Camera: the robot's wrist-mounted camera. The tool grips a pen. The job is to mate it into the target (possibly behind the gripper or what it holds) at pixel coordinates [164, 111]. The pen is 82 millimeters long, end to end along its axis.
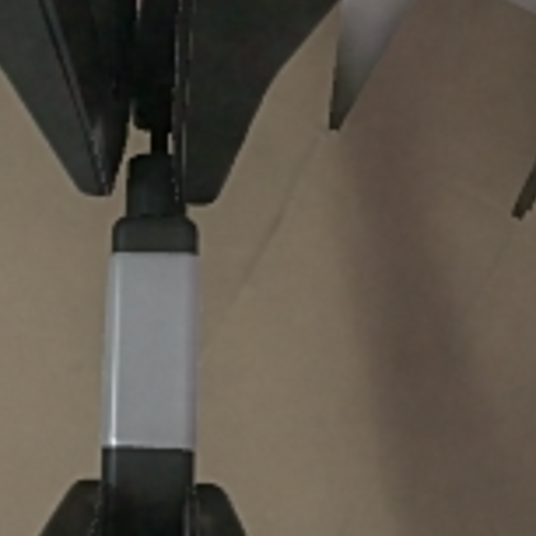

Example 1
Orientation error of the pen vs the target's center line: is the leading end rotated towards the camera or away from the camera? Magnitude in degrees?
towards, 4°
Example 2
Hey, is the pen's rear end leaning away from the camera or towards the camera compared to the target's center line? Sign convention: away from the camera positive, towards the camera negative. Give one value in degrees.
4
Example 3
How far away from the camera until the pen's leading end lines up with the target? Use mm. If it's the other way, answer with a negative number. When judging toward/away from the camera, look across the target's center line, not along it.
-0.4
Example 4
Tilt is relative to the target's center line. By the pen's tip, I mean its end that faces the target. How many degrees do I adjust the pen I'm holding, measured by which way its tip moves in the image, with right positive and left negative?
8°
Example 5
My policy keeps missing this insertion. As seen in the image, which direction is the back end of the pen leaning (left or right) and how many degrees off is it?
Right, 8 degrees
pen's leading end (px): (159, 124)
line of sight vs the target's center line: 59°
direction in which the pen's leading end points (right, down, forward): [0.04, -0.97, 0.24]
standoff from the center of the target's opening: 2.0 mm
